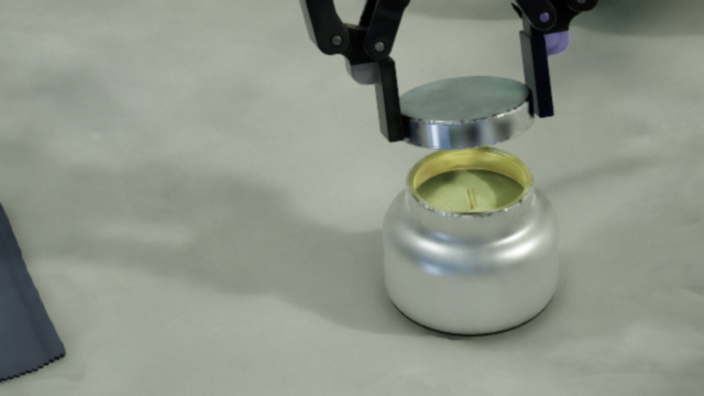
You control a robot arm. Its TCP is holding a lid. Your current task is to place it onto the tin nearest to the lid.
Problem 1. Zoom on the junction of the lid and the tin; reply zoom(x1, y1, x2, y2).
zoom(340, 50, 560, 270)
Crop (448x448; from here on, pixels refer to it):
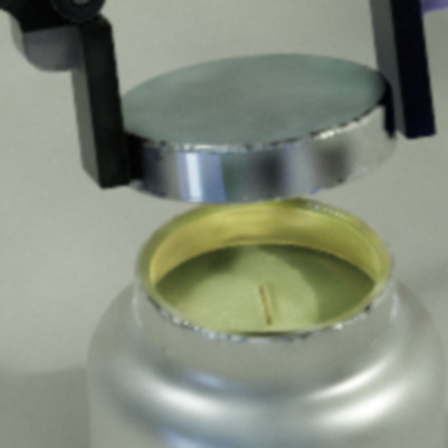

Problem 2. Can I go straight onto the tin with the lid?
No. Swing the lid's tail end 5 degrees right and 13 degrees toward the camera, pivoting on its bottom. Move the lid 1.7 mm right and 9.2 mm toward the camera. Then slide it straight on.

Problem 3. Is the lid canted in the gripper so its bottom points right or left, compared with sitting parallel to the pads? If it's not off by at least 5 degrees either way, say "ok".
ok

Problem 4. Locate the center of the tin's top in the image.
(264, 264)

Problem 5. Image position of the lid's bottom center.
(255, 155)

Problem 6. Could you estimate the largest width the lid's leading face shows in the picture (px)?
284

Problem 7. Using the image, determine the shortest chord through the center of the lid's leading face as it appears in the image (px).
95

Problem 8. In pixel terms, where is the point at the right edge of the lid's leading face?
(397, 142)

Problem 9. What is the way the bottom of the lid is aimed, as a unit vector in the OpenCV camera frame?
[0.11, 0.93, 0.36]

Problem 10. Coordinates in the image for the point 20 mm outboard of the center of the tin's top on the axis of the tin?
(263, 190)

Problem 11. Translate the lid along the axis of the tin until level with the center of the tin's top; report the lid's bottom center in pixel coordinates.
(256, 241)

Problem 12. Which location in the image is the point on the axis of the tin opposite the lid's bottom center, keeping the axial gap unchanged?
(263, 177)
